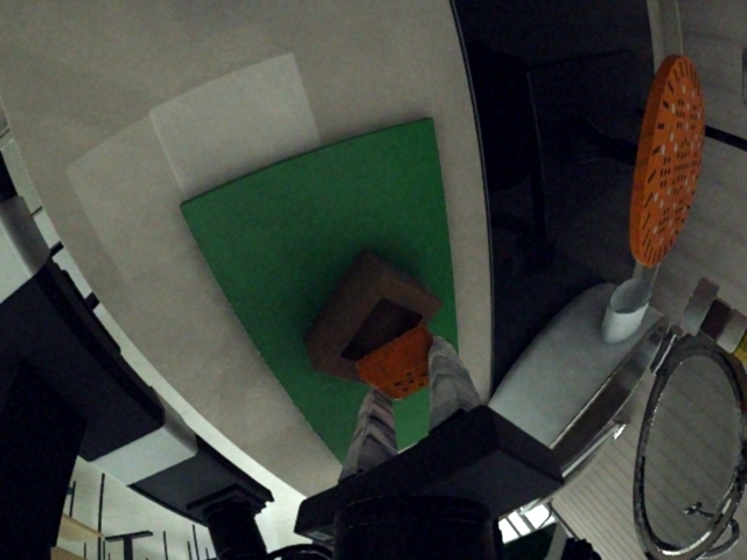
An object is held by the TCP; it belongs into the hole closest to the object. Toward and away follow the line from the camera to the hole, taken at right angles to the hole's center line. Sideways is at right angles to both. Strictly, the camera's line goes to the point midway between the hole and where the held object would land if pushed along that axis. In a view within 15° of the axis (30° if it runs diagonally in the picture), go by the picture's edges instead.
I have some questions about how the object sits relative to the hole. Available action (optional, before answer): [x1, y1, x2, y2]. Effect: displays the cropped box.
[310, 240, 490, 420]
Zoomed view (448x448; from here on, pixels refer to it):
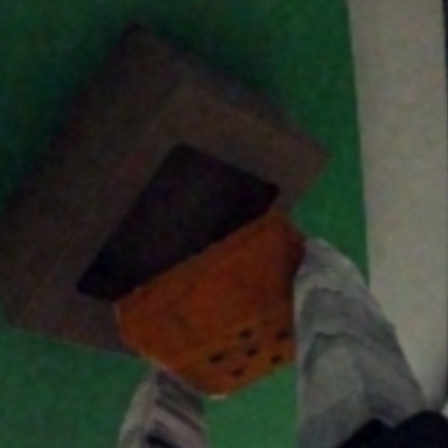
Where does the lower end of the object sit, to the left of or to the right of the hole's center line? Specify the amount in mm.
3.0 mm right
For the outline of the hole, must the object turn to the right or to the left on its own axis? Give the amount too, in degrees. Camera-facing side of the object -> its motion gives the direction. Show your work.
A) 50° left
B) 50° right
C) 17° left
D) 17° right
Across its leading end, its midline runs from [154, 328] to [309, 240]
Matched to the hole, that would run from [171, 336] to [294, 229]
So it's rolled about 17° to the right
=> C
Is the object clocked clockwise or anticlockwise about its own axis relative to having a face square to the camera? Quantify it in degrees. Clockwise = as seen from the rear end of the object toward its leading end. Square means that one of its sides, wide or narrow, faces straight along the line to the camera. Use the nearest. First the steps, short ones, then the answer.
Across its leading end, its midline runs from [154, 328] to [309, 240]
Square to the camera, that would run from [142, 314] to [317, 256]
So it's rolled about 19° anticlockwise
=> 19° anticlockwise
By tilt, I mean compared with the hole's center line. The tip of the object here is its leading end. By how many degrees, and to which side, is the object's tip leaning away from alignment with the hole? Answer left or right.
15 degrees, right
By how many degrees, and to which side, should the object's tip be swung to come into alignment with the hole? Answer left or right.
15 degrees, left
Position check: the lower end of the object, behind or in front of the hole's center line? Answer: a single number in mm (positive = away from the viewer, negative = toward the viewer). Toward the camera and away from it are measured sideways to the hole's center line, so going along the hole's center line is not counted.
6.7
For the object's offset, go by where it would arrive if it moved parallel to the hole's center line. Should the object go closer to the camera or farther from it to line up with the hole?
Closer
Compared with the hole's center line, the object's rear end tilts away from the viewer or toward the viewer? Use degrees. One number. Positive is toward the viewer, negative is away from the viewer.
-2
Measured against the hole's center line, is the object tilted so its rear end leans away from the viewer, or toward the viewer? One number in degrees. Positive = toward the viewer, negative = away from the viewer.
-2
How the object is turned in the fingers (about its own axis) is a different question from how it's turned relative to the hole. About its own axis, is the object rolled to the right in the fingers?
yes
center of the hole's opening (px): [180, 239]
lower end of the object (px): [230, 286]
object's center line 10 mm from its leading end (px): [241, 320]
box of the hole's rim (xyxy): [70, 139, 283, 321]
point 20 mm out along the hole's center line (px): [217, 291]
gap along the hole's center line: 15.5 mm
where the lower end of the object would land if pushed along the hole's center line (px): [201, 247]
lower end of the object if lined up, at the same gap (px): [208, 279]
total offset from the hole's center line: 7.3 mm
